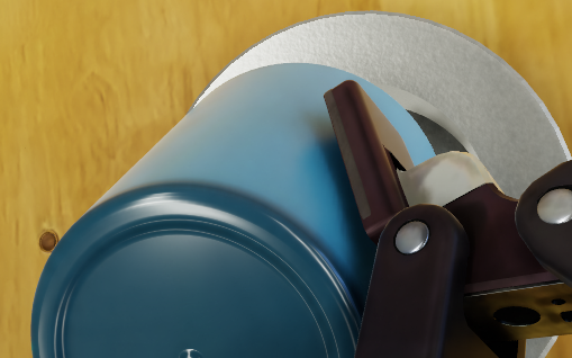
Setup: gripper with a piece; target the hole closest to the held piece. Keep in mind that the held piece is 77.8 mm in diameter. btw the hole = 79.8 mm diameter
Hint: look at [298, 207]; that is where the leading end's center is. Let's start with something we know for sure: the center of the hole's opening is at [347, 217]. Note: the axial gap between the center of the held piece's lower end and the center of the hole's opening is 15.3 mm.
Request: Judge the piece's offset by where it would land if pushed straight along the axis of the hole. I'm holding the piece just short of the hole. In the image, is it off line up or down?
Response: up

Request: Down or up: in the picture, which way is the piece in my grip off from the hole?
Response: up

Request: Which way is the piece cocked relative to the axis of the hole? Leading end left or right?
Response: left

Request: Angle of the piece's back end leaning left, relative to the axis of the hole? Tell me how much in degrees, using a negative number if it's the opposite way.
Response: -4

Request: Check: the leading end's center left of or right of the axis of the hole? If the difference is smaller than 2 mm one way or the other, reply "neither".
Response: left

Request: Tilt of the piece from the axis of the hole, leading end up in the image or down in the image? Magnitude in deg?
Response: up, 21°

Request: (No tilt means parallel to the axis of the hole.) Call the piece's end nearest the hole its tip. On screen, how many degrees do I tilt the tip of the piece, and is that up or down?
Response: 21°, down
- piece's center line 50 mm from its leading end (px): [249, 279]
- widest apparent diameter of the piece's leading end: 290 px
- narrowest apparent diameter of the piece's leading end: 271 px
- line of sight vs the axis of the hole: 12°
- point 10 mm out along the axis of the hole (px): [339, 214]
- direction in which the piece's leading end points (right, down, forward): [0.22, -0.18, 0.96]
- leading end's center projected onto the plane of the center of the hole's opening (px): [313, 211]
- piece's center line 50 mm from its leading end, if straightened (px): [228, 189]
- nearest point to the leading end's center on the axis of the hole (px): [335, 213]
